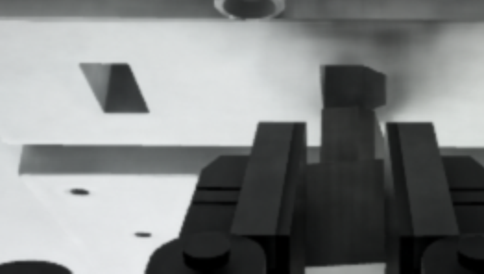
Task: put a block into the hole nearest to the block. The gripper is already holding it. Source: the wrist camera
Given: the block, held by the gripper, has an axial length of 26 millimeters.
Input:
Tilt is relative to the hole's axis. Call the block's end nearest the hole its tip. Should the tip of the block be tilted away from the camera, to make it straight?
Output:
No
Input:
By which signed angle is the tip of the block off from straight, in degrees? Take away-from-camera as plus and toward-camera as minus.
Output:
+5°
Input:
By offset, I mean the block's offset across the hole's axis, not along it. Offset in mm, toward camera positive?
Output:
-8.9 mm
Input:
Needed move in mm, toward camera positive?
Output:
8.9 mm
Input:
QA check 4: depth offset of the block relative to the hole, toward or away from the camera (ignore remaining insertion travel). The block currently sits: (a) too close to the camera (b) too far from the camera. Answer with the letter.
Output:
b
